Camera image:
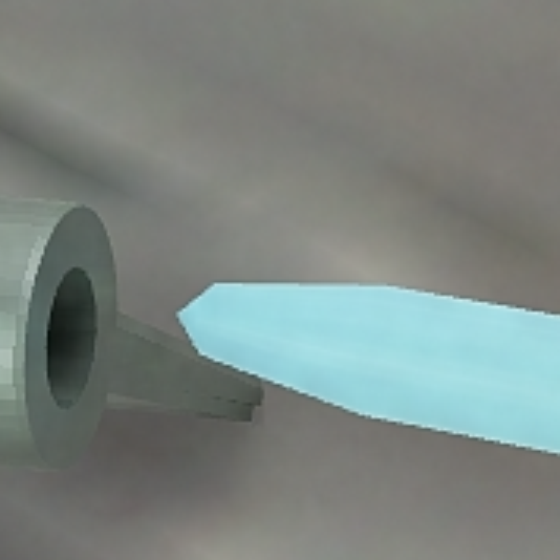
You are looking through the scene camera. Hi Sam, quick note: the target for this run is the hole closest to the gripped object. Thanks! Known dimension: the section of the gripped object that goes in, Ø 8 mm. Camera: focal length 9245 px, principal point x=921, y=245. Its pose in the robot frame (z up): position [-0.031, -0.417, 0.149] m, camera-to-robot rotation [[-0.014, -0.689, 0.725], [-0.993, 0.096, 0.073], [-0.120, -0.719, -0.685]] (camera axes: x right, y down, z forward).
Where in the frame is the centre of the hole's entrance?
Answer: x=71, y=338

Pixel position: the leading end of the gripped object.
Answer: x=176, y=314

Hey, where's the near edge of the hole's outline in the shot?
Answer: x=46, y=335

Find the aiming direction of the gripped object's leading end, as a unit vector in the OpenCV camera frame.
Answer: [-0.95, -0.17, 0.24]

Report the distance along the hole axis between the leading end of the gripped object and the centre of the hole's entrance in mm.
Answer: 5.3 mm

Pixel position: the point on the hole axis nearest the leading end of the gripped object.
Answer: x=152, y=345

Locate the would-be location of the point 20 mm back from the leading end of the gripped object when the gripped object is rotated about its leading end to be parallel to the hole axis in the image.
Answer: x=487, y=341

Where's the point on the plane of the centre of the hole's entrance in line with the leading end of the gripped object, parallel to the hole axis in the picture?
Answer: x=96, y=306

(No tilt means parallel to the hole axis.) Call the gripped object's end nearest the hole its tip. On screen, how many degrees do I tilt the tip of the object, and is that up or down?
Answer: 5.1°, down

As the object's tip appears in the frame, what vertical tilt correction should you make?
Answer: Tip tilted down

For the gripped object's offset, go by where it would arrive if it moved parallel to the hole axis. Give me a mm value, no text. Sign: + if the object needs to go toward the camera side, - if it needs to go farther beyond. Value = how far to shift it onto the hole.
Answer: 3.9

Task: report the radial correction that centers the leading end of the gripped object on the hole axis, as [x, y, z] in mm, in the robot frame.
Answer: [-4.0, 1.1, 1.4]

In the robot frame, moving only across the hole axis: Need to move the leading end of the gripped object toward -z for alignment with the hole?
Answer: No

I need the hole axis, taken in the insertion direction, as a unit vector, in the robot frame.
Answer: [0.25, 0.97, 0.00]
